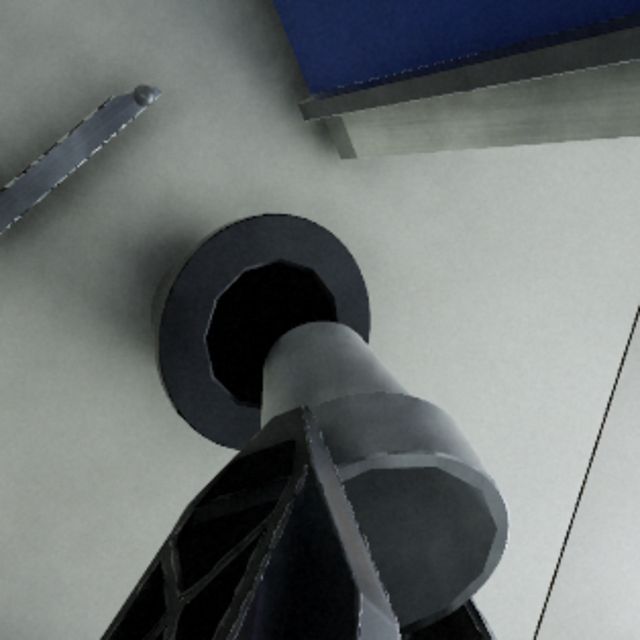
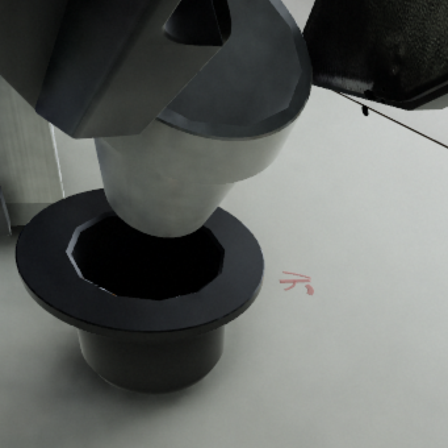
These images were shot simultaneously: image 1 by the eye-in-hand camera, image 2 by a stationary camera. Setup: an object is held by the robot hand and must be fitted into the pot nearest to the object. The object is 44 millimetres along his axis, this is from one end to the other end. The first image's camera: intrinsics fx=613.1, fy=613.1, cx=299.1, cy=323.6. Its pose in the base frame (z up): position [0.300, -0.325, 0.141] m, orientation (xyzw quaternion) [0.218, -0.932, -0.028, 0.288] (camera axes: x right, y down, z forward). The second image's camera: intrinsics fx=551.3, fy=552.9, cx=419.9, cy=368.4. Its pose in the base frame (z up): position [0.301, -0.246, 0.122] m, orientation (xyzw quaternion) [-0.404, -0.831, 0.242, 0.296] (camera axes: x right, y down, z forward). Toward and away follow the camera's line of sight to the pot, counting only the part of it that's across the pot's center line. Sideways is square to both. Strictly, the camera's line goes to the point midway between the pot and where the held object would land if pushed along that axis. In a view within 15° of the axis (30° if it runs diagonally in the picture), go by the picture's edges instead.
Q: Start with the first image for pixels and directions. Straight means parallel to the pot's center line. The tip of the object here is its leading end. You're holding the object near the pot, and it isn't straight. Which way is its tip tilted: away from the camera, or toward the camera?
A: away
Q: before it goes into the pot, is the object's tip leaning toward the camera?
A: no
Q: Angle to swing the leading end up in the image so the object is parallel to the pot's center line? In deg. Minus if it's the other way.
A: -24
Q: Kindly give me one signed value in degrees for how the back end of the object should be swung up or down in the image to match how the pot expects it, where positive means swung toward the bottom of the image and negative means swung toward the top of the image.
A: -24°
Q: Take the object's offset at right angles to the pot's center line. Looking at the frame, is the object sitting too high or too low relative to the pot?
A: Too low
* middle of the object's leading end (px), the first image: x=317, y=368
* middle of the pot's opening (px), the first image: x=276, y=336
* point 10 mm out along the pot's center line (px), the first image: x=301, y=346
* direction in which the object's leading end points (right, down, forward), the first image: [-0.16, -0.47, 0.87]
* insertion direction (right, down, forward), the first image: [-0.52, -0.18, 0.83]
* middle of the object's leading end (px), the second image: x=159, y=192
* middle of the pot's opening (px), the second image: x=150, y=250
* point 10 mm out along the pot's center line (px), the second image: x=147, y=213
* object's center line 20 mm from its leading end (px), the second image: x=174, y=134
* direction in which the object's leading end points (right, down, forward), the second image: [-0.51, 0.25, 0.82]
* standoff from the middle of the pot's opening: 16 mm
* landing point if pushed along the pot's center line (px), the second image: x=162, y=255
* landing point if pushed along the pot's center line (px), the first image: x=274, y=349
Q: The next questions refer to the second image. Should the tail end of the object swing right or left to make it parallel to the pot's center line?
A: left
